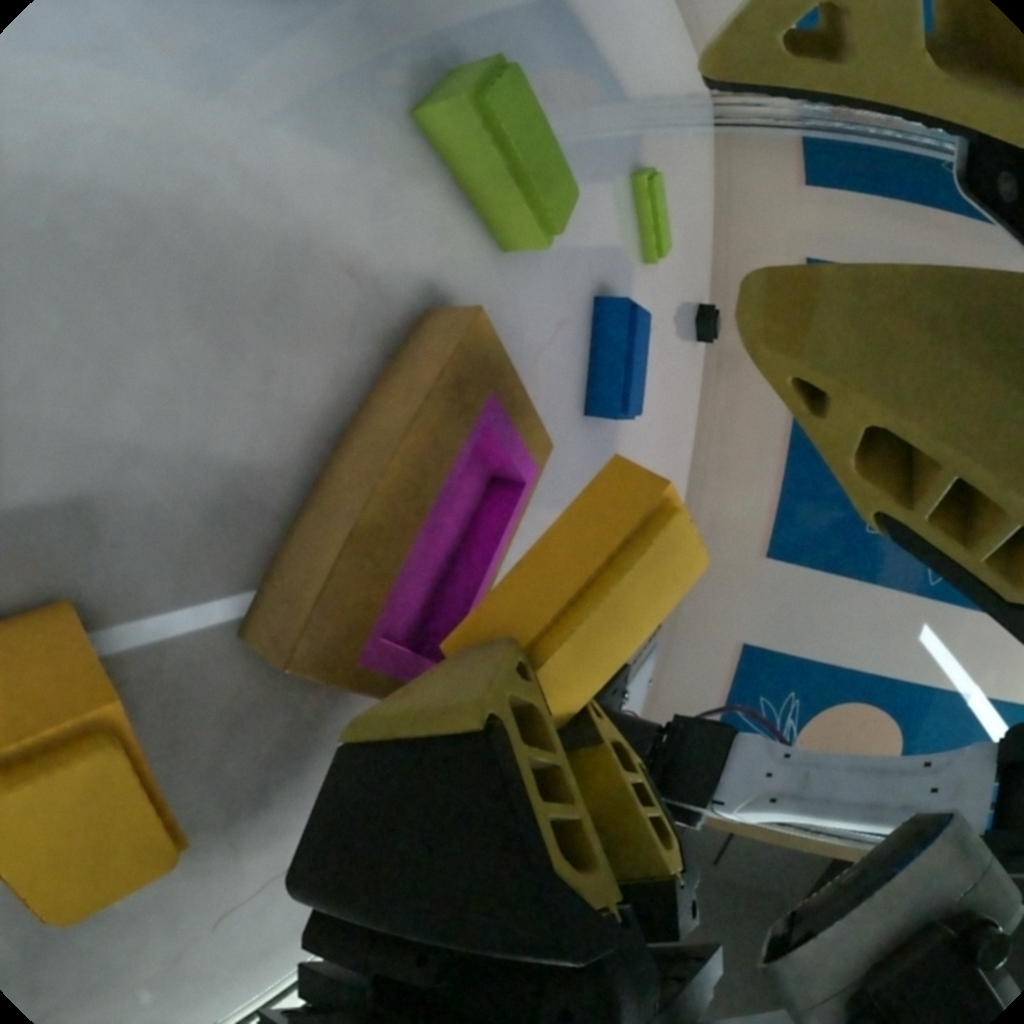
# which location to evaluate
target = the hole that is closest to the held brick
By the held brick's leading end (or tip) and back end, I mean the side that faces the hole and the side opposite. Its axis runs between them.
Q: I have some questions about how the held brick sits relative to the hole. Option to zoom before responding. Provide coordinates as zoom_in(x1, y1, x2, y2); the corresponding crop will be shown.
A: zoom_in(250, 280, 770, 800)
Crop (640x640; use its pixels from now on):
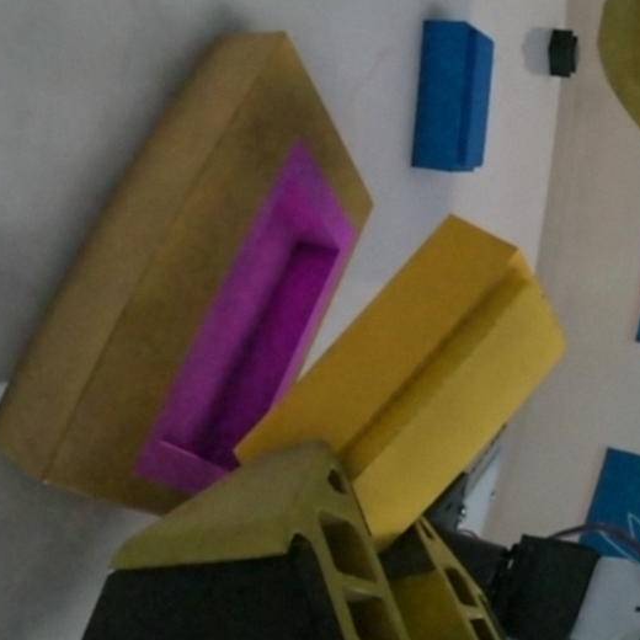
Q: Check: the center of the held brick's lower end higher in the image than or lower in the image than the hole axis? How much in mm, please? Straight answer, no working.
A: lower, 0.3 mm
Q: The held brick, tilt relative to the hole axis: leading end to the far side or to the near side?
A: far side
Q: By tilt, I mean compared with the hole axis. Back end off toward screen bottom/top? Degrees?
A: Toward screen bottom, 19°
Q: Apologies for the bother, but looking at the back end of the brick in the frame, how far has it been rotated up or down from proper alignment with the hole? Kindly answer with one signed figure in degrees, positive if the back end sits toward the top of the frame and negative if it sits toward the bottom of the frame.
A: -19°
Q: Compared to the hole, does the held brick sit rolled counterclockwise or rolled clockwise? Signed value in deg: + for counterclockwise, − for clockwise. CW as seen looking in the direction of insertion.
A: 1
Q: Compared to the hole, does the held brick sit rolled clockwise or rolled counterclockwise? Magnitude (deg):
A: counterclockwise, 1 deg
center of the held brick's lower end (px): [381, 368]
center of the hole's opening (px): [263, 331]
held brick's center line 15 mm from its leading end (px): [424, 407]
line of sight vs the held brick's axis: 50 deg
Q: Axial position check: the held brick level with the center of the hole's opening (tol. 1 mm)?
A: no
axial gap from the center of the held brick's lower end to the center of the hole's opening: 30.9 mm
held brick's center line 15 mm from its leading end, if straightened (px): [447, 386]
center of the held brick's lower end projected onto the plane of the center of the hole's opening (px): [263, 333]
